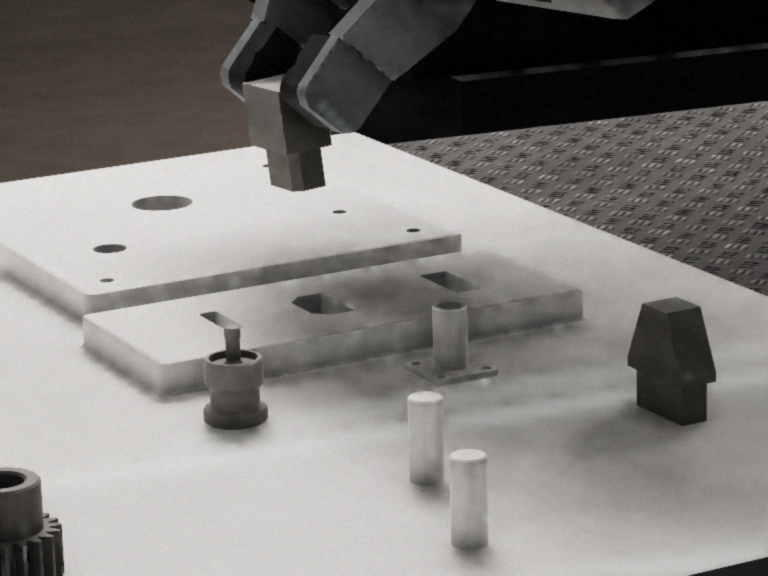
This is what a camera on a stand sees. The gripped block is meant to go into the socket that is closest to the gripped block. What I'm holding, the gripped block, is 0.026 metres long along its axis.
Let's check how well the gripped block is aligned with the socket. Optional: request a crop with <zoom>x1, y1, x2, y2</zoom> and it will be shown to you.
<zoom>150, 10, 490, 350</zoom>
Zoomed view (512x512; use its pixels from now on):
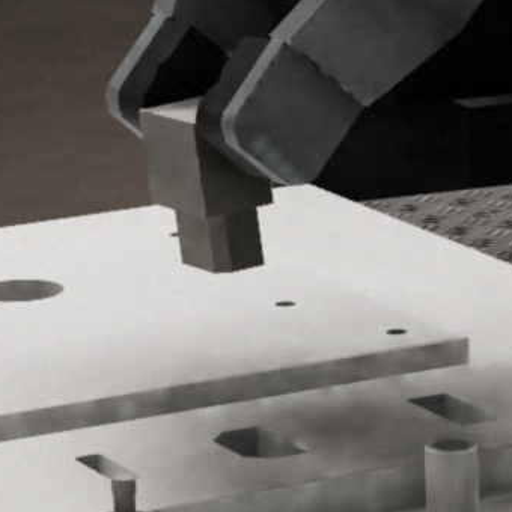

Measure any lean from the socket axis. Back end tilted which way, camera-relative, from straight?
Away from the camera.

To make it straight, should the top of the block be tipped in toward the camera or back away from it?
It should be tipped 2 degrees in toward the camera.

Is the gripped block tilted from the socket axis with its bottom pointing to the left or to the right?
Right

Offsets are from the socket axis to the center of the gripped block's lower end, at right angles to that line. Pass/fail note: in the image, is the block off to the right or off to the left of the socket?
Off to the left

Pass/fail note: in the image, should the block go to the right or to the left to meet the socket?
To the right

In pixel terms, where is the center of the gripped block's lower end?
[220, 263]

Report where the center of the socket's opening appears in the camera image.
[255, 443]

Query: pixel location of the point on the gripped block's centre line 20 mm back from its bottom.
[203, 144]

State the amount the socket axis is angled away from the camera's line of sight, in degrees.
74 degrees

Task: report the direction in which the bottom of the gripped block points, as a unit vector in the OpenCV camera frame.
[0.13, 0.96, 0.25]

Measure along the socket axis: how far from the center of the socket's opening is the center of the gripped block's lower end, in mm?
30.9 mm
